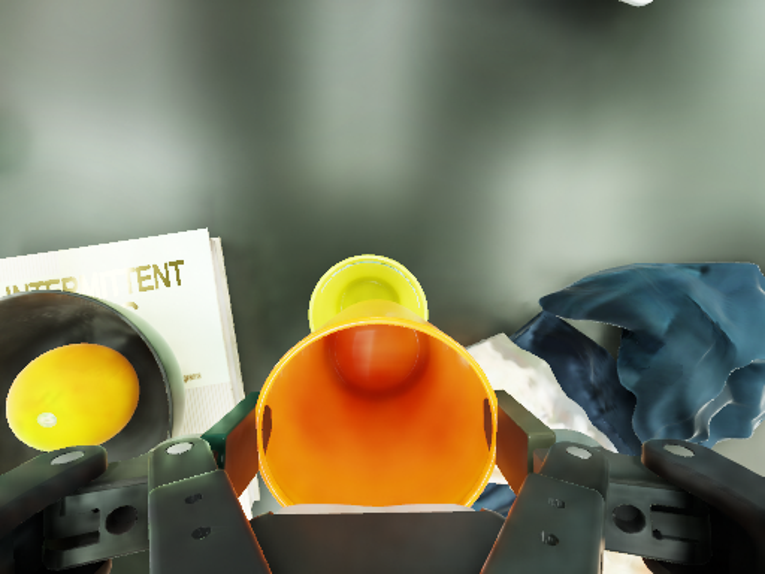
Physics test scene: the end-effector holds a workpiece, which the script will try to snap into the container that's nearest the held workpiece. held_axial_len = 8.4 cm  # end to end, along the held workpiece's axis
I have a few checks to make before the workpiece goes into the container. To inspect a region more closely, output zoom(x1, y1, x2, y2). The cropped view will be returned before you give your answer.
zoom(170, 190, 490, 510)
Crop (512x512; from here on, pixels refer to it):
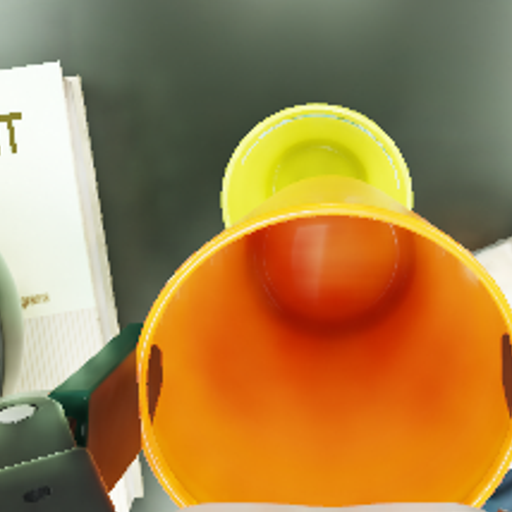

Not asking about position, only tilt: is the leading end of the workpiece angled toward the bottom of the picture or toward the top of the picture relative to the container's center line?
Up

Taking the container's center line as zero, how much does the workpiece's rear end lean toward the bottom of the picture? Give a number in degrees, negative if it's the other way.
10

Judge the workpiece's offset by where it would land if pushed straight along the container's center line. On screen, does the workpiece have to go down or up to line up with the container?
Up

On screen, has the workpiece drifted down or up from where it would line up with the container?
Down
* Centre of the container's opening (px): [317, 199]
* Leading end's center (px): [330, 254]
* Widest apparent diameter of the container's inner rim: 181 px
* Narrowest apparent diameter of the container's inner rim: 179 px
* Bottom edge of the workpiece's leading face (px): [329, 327]
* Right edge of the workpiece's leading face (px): [406, 254]
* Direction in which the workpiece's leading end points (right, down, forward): [-0.02, -0.16, 0.99]
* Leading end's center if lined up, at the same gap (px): [317, 206]
